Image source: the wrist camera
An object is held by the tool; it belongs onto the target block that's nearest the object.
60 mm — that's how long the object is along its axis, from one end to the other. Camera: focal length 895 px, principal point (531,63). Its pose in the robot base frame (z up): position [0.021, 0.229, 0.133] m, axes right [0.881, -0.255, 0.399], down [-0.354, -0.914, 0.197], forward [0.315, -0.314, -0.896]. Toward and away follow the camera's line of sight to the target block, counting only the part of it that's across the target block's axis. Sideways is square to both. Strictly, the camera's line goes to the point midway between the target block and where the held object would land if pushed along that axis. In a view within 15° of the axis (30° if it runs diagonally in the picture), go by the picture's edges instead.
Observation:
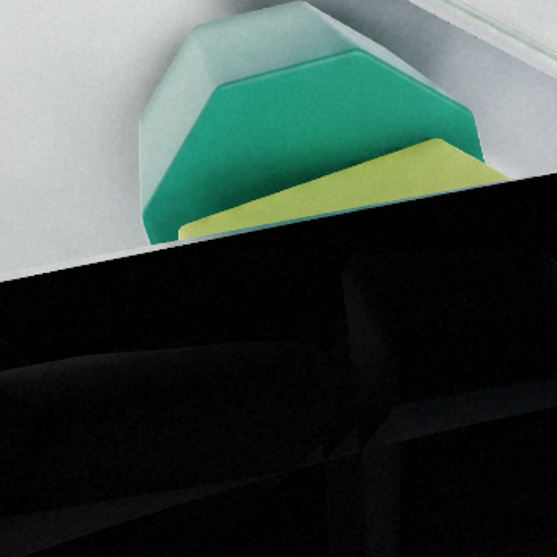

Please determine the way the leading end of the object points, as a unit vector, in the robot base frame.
[-0.14, 0.03, -0.99]

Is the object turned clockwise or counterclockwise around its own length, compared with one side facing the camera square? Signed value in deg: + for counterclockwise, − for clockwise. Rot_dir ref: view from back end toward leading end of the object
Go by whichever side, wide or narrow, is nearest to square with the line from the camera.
-24

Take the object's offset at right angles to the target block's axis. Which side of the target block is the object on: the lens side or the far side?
the far side

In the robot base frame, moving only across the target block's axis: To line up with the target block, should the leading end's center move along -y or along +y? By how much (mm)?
7.1 mm +y

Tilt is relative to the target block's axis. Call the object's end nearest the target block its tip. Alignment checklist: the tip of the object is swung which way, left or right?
left

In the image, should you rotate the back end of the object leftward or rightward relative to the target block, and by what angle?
Leftward, 8°

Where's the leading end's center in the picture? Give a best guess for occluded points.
(344,300)

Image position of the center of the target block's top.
(333,229)

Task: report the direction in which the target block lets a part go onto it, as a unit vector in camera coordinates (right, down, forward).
[-0.40, -0.20, 0.90]

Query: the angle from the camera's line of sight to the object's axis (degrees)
32

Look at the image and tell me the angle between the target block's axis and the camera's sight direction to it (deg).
24

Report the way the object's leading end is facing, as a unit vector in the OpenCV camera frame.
[-0.52, -0.17, 0.83]

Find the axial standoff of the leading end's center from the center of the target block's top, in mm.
2.6

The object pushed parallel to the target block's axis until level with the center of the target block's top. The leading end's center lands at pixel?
(339,290)
